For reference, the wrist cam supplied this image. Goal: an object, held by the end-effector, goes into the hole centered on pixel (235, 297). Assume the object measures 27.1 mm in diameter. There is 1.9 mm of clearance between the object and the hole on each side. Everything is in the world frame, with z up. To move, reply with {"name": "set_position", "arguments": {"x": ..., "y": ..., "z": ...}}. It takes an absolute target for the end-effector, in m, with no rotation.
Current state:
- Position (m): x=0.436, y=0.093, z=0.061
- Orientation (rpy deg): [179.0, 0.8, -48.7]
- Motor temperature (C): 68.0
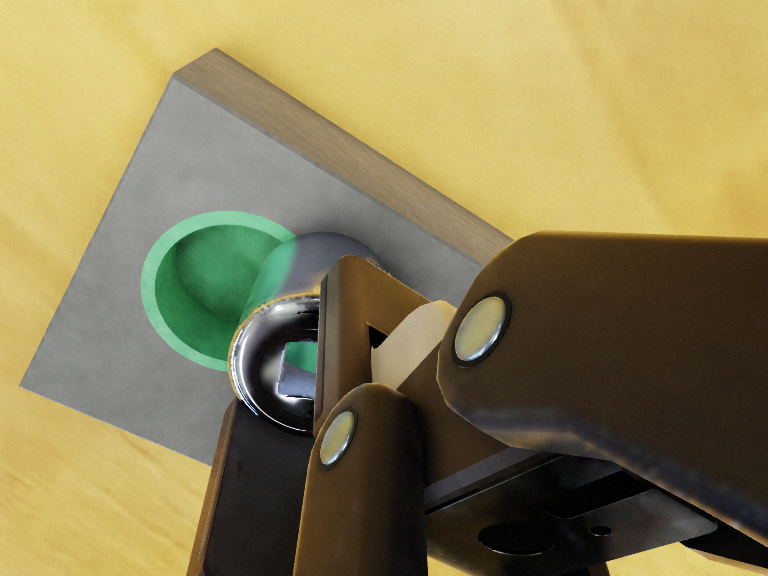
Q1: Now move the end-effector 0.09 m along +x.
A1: {"name": "set_position", "arguments": {"x": 0.526, "y": 0.093, "z": 0.061}}

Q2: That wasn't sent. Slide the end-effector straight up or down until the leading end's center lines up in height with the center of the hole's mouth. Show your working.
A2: Now at x=0.436, y=0.093, z=0.061
Move by x=0.000, y=0.000, z=-0.001
x: 0.436 + 0.000 = 0.436
y: 0.093 + 0.000 = 0.093
z: 0.061 - 0.001 = 0.060
Final answer: {"name": "set_position", "arguments": {"x": 0.436, "y": 0.093, "z": 0.060}}
